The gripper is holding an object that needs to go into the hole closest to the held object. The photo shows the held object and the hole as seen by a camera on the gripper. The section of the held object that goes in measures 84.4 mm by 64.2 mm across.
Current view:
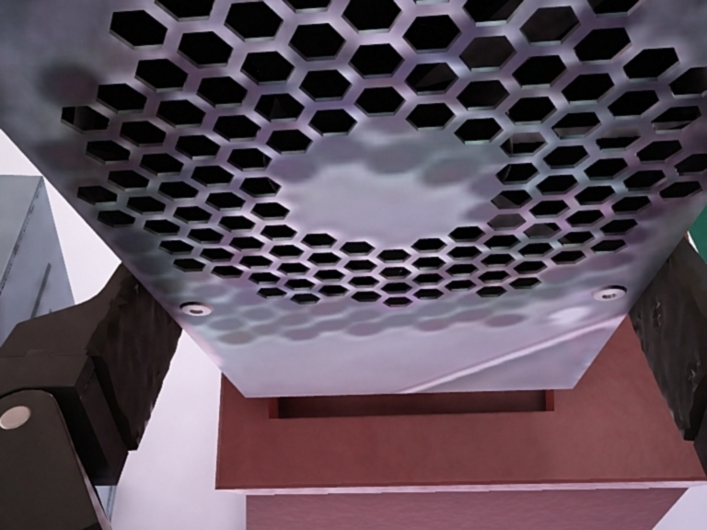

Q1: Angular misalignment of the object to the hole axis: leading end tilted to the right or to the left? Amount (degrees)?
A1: 1 deg left

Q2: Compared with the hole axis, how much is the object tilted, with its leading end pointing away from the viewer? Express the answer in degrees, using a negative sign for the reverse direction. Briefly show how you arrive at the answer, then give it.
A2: If it were straight, the object would be seen about 19° from end-on
It's seen about 24° from end-on
Its tail end leans 24 - 19 = 5° away from the viewer, so its leading end points toward the viewer
Answer: -5

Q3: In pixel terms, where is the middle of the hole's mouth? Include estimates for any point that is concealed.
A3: (404, 309)

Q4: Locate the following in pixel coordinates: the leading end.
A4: (401, 279)

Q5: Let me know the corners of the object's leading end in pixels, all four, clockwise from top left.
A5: (259, 187), (542, 173), (572, 388), (245, 397)

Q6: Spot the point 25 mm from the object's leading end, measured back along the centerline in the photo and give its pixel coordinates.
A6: (398, 237)

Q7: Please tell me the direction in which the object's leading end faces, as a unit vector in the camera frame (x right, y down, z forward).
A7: [0.09, 0.42, 0.90]

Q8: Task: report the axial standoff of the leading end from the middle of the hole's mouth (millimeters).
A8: 27.4

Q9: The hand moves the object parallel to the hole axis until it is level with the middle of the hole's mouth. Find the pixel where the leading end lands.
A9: (405, 308)

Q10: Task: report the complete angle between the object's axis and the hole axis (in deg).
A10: 5
